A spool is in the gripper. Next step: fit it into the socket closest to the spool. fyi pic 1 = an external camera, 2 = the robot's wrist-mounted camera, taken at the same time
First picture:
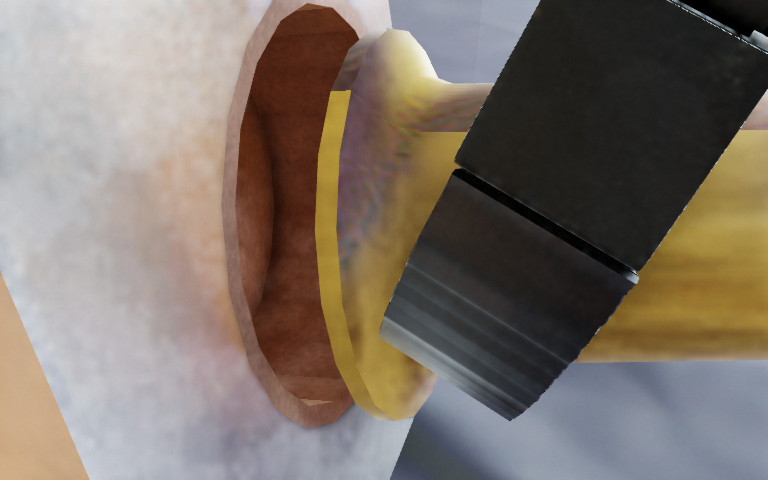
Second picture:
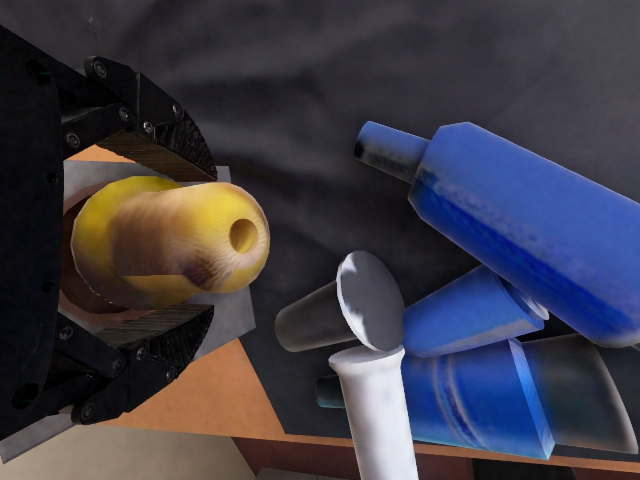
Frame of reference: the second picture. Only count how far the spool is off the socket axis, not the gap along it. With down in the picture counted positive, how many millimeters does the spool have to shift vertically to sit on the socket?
5.6 mm

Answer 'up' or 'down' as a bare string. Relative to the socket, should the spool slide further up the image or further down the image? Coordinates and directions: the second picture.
down

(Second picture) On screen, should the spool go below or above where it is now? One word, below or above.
below

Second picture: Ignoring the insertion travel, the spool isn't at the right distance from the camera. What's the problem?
It's too far from the camera.
